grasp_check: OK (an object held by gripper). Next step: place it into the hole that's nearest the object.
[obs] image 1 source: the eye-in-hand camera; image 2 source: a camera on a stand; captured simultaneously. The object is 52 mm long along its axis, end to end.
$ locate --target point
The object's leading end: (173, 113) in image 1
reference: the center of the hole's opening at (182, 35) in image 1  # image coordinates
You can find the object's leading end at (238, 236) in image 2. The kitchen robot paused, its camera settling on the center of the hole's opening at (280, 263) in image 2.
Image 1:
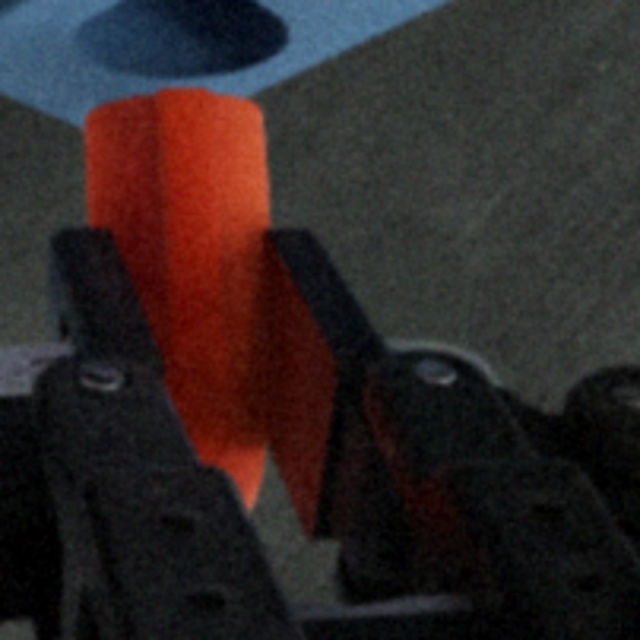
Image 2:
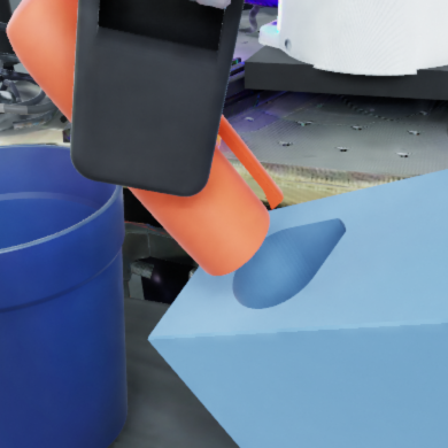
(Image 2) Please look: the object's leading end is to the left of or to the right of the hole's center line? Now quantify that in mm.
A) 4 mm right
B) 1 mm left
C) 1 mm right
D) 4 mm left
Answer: D
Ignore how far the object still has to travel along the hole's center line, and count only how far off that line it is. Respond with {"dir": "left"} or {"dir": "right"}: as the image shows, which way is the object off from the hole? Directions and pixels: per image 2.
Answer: {"dir": "left"}
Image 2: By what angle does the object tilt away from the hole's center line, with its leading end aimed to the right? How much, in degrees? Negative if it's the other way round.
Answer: 7
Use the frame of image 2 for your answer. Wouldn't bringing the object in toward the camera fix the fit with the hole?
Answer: Yes
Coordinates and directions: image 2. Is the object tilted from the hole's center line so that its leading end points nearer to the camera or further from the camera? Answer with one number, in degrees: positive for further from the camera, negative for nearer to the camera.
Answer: 0
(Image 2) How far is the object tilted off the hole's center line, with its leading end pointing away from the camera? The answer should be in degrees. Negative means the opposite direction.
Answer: 0
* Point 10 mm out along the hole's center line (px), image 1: (186, 104)
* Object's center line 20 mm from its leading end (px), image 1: (181, 265)
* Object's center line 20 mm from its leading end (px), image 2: (169, 156)
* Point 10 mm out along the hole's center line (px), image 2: (255, 222)
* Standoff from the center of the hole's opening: 9 mm
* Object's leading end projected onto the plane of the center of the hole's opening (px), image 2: (262, 271)
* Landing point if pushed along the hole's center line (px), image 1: (170, 51)
